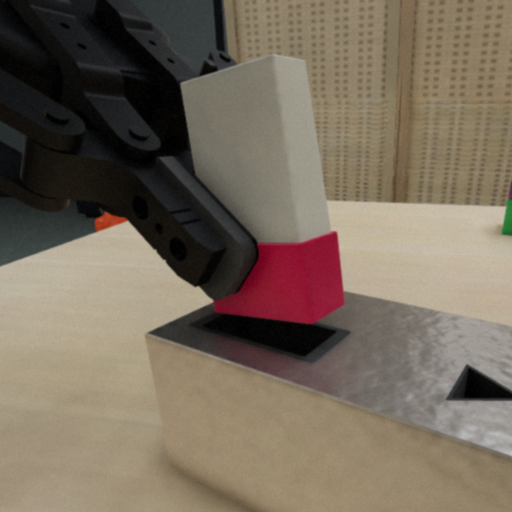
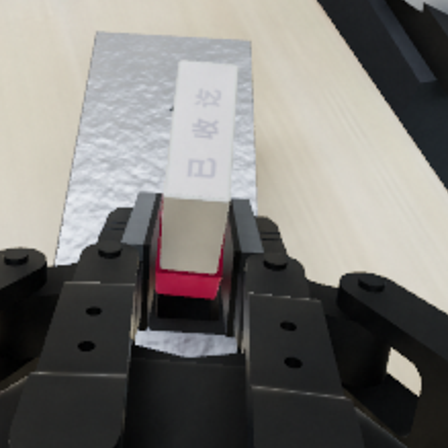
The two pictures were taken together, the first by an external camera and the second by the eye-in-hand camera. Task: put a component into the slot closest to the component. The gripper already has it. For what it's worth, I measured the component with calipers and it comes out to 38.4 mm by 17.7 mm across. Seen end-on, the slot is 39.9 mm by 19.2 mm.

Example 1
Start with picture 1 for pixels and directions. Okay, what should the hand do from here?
Swing the component's rear end 6.0° to the right and 6.1° toward the viewer, pivoting on its lower end. Twist it 2.7° anticlockwise, as seen from its rear end. Shift the component 3.3 mm to the left and 2.4 mm away from the viewer. Then slide it straight in.
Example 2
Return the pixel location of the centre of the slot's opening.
(268, 328)
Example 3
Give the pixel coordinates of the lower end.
(278, 308)
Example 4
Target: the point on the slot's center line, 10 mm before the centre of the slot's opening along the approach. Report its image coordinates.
(267, 299)
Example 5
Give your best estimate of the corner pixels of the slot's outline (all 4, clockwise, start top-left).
(201, 325), (240, 306), (337, 331), (304, 357)
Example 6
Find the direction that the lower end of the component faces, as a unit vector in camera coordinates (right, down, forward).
[0.11, 0.93, 0.34]
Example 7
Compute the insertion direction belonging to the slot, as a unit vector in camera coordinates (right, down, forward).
[0.00, 0.91, 0.42]
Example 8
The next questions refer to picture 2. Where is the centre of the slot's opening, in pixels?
(189, 258)
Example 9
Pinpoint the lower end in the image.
(190, 235)
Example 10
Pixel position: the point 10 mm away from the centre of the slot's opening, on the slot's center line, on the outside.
(191, 243)
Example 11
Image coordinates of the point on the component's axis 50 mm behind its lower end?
(199, 160)
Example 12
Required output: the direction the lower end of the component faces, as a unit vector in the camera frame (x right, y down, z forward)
[0.00, 0.44, 0.90]
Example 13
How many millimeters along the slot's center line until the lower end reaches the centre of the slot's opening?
7.7 mm
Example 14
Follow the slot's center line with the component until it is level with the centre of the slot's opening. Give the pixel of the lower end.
(189, 246)
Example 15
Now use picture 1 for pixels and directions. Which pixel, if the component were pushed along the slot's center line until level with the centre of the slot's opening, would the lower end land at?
(279, 331)
